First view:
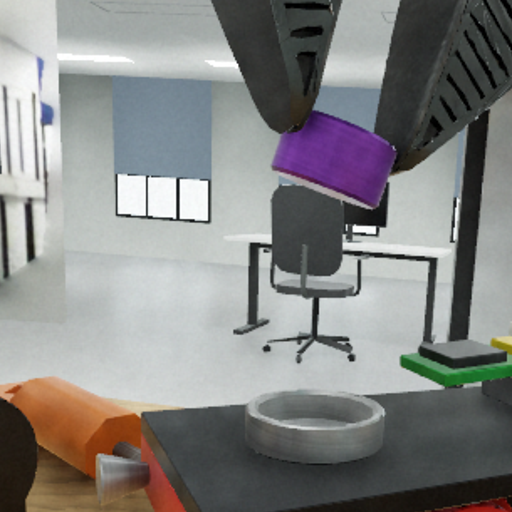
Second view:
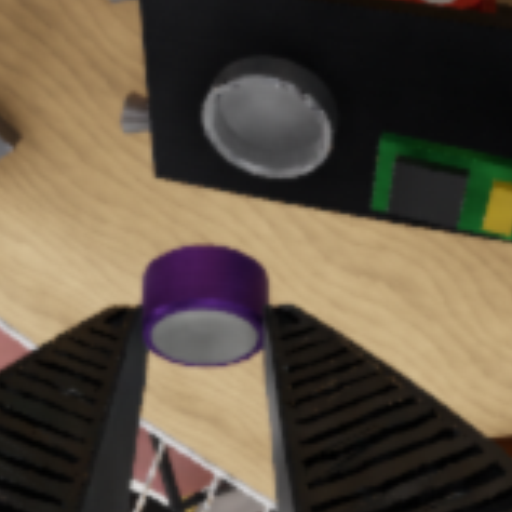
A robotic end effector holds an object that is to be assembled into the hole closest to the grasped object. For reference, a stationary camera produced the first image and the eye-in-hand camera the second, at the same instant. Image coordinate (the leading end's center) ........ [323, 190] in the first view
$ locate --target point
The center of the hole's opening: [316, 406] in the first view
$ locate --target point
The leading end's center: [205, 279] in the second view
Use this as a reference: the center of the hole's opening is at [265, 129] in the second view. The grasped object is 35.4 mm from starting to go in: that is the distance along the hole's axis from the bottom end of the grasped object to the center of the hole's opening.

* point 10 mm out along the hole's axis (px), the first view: [319, 348]
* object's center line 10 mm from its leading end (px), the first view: [344, 129]
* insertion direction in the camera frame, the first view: [-0.07, 0.97, 0.21]
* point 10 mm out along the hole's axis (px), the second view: [250, 169]
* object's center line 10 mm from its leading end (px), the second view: [204, 338]
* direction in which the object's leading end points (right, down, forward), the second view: [0.01, -0.63, 0.77]
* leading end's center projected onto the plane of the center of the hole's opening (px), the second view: [268, 121]
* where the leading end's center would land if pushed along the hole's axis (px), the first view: [314, 403]
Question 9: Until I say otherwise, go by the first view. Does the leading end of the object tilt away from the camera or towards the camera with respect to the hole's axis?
towards
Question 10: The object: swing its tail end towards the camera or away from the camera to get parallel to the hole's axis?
towards
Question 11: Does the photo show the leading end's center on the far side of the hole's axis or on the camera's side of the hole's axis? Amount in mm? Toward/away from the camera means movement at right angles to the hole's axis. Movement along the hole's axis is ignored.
far side, 1.9 mm
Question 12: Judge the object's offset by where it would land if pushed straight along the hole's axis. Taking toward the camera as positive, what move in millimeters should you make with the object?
1.9 mm
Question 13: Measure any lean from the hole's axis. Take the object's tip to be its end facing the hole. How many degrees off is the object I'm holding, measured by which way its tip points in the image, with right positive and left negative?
-16°
